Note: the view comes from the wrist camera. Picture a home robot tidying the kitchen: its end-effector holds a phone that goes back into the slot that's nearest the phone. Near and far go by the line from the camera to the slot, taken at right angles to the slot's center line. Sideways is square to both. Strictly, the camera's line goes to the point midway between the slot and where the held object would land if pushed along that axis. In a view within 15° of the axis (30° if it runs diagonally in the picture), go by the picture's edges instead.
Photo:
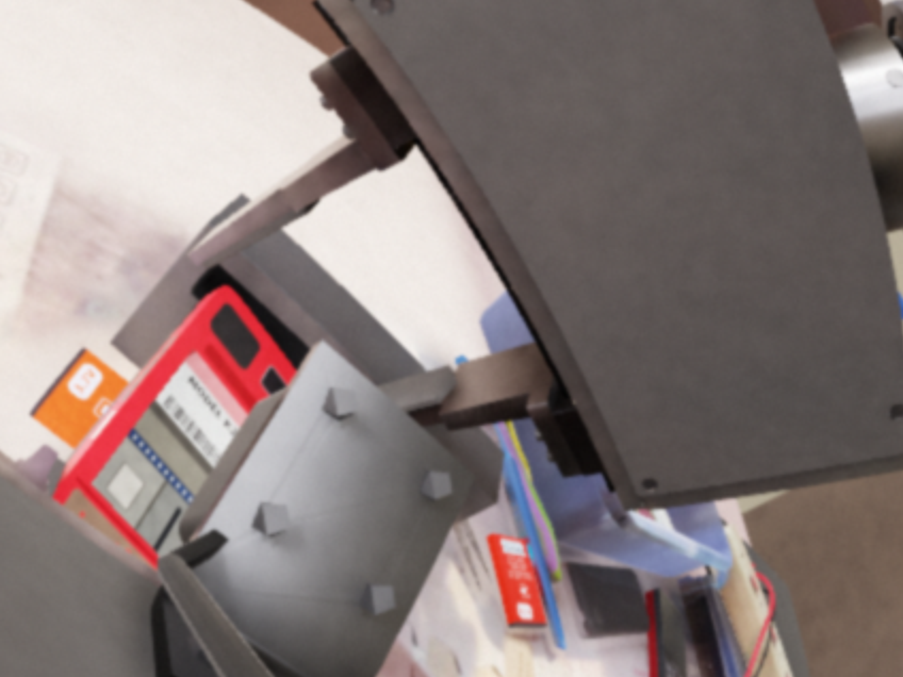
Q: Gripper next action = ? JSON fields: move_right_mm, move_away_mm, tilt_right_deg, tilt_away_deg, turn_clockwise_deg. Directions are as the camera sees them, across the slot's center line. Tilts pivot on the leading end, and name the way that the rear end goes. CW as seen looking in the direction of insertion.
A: {"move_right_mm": -2.6, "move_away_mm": -4.2, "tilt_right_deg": -1, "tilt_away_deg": -1, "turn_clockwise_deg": -12}
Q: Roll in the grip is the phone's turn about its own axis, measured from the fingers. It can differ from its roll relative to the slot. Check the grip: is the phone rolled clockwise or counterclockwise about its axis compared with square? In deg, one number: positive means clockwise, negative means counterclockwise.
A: 13
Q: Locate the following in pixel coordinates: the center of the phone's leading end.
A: (255, 341)
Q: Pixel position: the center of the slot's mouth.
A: (257, 326)
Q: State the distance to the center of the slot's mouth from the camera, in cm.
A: 24.2 cm
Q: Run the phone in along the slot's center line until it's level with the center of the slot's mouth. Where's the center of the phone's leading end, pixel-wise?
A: (257, 339)
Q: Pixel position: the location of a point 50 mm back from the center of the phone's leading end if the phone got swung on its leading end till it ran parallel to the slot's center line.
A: (194, 426)
